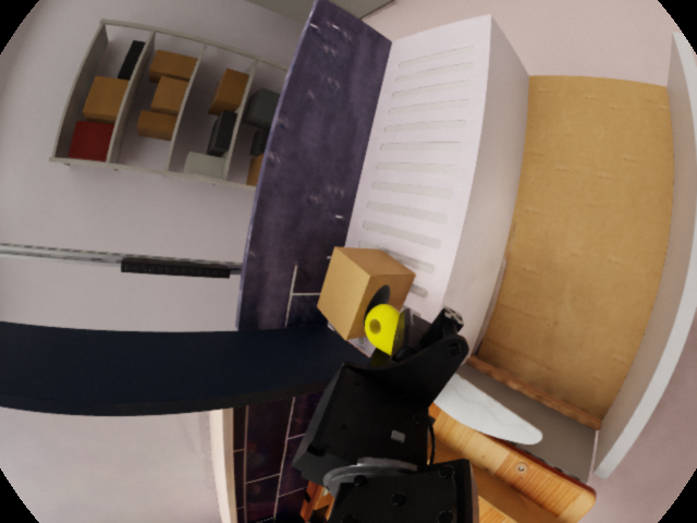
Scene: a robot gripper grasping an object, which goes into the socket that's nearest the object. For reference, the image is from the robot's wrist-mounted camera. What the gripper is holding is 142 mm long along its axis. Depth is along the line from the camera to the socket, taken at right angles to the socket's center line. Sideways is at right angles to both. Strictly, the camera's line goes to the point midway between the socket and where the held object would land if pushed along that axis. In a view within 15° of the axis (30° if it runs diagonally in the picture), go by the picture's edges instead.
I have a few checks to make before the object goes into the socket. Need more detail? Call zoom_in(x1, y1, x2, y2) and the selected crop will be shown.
zoom_in(310, 250, 490, 430)
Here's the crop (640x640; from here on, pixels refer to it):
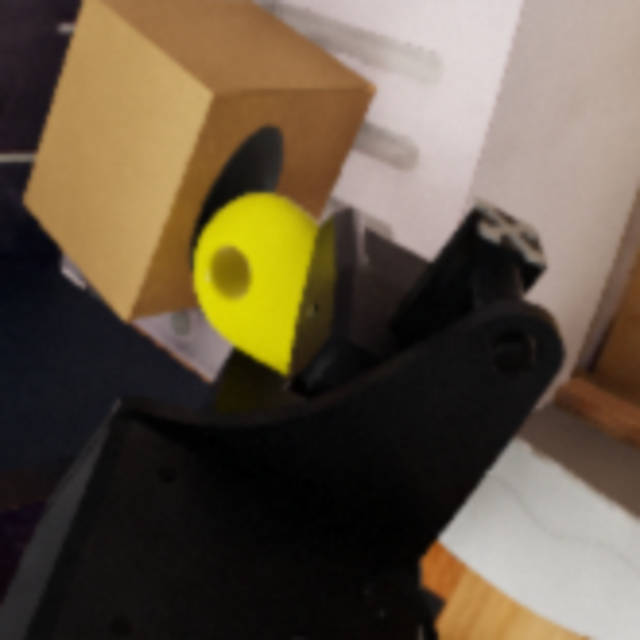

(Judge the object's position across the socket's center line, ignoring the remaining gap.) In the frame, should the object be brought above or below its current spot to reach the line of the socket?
Above

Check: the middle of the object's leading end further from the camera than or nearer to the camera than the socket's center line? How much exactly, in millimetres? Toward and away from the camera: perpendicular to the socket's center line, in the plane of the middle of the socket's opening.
6.4 mm nearer

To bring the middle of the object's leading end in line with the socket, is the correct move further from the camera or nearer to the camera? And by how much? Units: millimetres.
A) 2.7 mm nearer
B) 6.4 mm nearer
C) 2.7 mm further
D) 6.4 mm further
D

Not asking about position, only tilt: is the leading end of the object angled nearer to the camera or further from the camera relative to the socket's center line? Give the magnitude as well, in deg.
10.1° nearer

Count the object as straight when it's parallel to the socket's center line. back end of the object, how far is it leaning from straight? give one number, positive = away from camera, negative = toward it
+10.1°

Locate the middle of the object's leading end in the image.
(209, 230)

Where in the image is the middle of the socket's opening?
(236, 205)

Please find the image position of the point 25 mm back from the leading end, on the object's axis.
(302, 308)

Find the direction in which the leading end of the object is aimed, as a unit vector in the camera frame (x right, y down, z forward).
[-0.66, -0.50, 0.56]

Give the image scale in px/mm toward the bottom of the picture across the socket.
4.9

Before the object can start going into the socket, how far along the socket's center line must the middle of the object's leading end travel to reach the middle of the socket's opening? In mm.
3.6 mm

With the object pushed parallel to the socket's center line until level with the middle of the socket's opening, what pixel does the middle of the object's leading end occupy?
(198, 219)
